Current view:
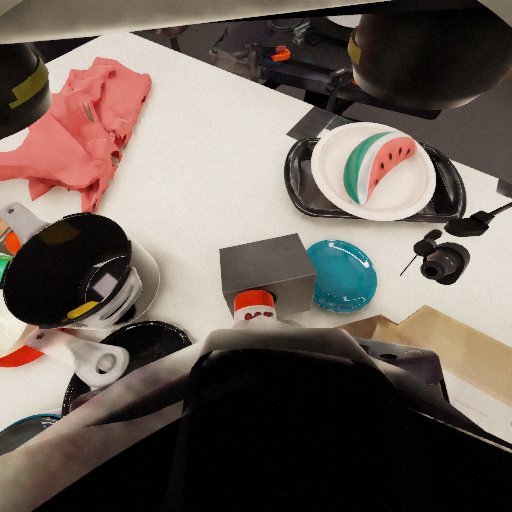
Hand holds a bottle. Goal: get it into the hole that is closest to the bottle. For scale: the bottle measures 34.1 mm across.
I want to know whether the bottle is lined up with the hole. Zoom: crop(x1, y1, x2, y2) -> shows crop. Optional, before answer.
crop(200, 230, 310, 340)
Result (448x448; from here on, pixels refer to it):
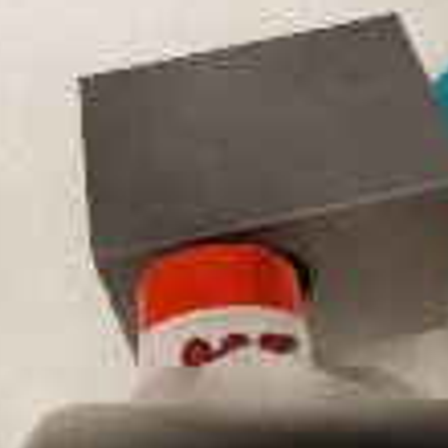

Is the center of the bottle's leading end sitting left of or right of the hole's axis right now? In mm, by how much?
4.4 mm left

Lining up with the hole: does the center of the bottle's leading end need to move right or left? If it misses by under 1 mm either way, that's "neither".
right

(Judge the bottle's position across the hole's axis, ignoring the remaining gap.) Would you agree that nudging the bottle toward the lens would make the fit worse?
Yes

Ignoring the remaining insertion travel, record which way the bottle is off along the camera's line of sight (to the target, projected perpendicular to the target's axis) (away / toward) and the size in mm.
Toward, 19.2 mm

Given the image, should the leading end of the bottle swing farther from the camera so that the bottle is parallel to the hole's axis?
yes

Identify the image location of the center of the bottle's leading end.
(216, 273)

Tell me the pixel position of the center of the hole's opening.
(240, 292)

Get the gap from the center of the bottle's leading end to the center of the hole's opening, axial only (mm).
5.7

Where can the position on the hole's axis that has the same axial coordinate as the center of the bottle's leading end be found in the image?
(245, 313)

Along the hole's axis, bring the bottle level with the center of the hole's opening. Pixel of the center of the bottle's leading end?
(212, 251)
